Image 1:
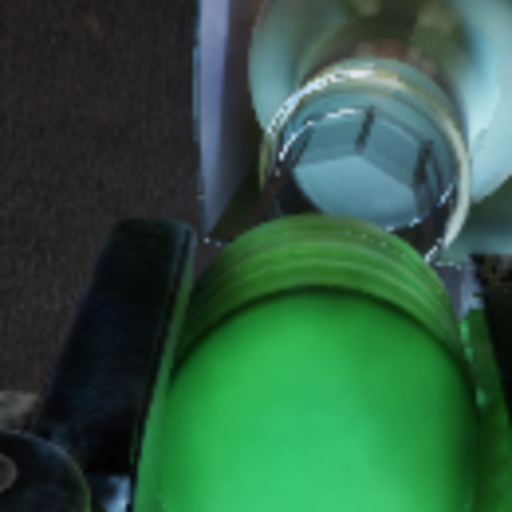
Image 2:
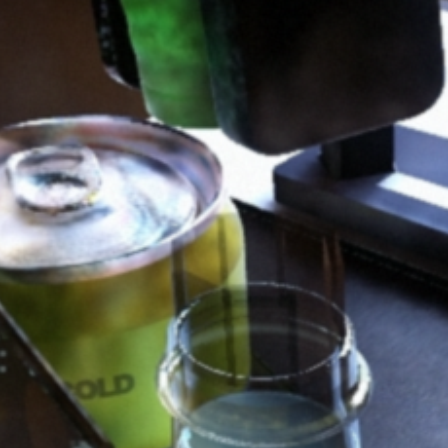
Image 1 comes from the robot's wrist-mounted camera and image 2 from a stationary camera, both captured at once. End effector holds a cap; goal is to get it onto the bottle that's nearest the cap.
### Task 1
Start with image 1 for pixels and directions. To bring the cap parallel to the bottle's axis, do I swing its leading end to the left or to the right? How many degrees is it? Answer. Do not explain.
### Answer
right, 7°
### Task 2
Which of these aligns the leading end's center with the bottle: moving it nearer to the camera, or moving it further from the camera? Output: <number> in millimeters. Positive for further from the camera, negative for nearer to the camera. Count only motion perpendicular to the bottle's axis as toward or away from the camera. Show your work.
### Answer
Image 1: leading end at (317, 354), bottle at (345, 236)
Image 2: leading end at (261, 84), bottle at (254, 250)
Let g be the gap along the axis, d the offset away from image 1's camera, and s the offset to the right in image 1
s ≈ 0.9 mm
In image 1 it looks 10.3 mm out along the axis: 0.4 g + 0.92 d - 0.01 s = 10.3
In image 2 it looks 18.6 mm out along the axis: 0.85 g + 0.14 d + 0.5 s = 18.6
Solving: g = 21.0 mm, d = 2.1 mm
Final answer: -2.1
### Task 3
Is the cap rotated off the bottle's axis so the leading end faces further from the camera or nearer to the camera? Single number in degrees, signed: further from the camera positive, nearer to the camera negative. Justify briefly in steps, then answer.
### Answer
Leading end at (317, 354)
10 mm back along its center line: (318, 406)
If it were straight, that would be at (299, 414)
The difference has a component of 13.4 px nearer to the camera
At about 11.48 px/mm, that's 13.4 / 11.48 = 1.2 mm
Its rear end leans asin(1.2 / 10) = 7° that way, so its leading end points further from the camera
Final answer: 7
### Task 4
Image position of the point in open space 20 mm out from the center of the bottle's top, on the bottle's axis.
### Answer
(316, 325)
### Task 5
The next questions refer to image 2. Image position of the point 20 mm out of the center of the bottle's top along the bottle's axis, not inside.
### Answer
(246, 98)
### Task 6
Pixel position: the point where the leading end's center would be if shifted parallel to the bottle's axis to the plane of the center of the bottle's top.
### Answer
(269, 244)
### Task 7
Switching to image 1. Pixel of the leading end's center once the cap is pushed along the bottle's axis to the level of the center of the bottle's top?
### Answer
(347, 257)
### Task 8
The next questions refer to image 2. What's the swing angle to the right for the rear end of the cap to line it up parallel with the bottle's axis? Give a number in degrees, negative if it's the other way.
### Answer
8
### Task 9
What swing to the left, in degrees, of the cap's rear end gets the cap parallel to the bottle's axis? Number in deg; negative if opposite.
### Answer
-8
